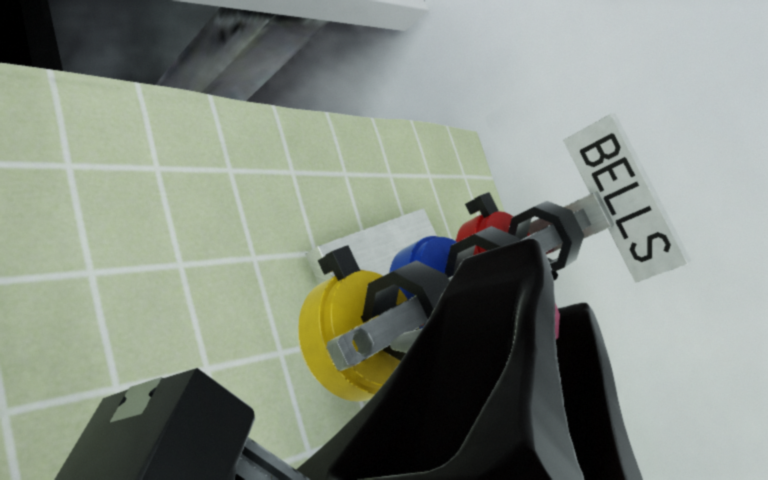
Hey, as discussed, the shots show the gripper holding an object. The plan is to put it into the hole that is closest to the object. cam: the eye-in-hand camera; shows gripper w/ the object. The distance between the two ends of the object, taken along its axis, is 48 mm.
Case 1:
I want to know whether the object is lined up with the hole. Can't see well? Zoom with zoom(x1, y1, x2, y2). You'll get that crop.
zoom(340, 310, 440, 410)
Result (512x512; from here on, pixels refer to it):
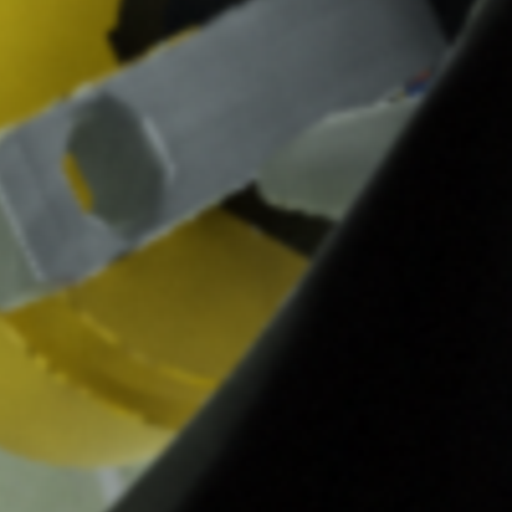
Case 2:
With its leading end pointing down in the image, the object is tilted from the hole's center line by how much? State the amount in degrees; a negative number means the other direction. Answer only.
-6
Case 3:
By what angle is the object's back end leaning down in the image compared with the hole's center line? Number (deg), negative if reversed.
6
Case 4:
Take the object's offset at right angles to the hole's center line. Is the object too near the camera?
No
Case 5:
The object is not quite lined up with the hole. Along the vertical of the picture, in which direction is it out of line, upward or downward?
Downward
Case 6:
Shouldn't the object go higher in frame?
Yes
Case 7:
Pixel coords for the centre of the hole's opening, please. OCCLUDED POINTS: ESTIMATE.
[117, 166]
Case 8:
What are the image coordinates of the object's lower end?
[267, 183]
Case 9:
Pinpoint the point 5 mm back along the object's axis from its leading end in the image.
[334, 167]
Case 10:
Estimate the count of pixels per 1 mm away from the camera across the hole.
13.1
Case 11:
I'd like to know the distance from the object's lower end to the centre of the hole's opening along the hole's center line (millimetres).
9
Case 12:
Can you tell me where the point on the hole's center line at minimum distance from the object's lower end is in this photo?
[227, 120]
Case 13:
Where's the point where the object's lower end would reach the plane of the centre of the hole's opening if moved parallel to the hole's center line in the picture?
[156, 226]
